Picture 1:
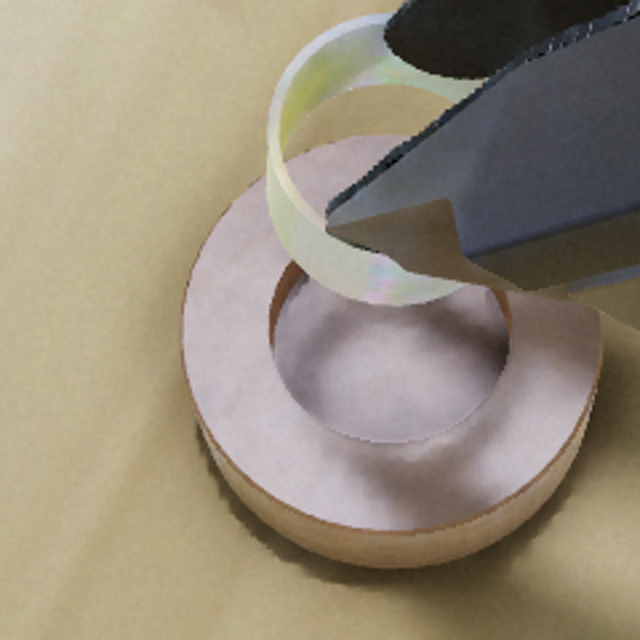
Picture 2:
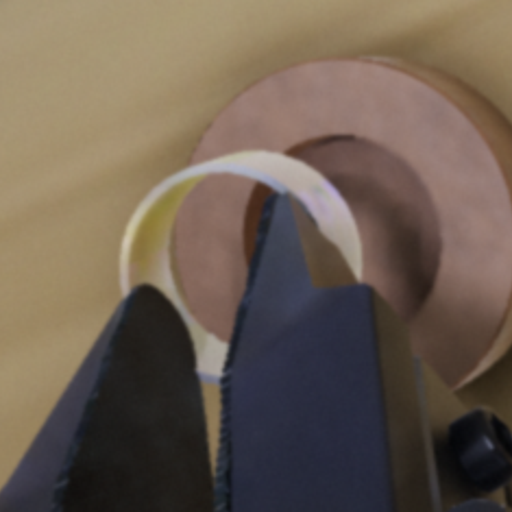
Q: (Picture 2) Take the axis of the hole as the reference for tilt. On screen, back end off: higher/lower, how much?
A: Lower, 4°
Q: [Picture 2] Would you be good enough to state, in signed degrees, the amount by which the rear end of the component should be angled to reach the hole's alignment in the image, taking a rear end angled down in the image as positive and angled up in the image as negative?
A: -4°
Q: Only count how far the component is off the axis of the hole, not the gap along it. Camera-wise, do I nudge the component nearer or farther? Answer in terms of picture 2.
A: farther
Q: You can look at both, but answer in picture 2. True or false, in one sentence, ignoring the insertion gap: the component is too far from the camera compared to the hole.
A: False, it is not too far from the camera.
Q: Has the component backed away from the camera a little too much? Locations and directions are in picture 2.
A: No
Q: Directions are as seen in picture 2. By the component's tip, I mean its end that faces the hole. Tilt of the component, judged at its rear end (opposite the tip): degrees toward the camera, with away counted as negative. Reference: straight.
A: 3°
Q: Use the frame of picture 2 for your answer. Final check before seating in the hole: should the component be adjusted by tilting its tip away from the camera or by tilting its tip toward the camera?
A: It should be adjusted by tilting its tip 3° toward the camera.
